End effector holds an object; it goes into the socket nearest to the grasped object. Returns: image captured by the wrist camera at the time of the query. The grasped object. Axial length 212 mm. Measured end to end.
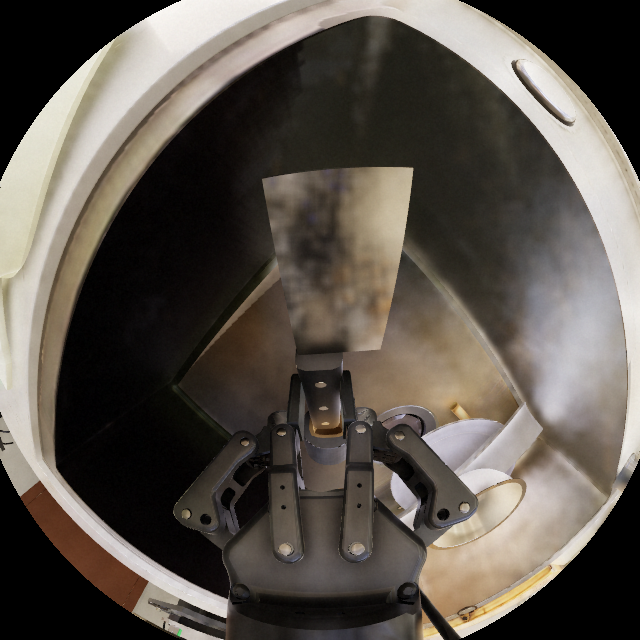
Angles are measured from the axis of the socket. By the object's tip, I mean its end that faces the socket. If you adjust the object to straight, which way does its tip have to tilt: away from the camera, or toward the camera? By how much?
Toward the camera, 14 degrees
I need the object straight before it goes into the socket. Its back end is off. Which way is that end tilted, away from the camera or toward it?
Toward the camera.
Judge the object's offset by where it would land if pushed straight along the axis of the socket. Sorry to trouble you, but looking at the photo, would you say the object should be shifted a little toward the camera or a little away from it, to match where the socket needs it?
toward
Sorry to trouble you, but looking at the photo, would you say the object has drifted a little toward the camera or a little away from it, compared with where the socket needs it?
away
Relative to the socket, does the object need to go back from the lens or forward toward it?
Forward toward the lens, 4 mm.
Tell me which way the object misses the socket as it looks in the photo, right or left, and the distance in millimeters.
Left, 2 millimeters
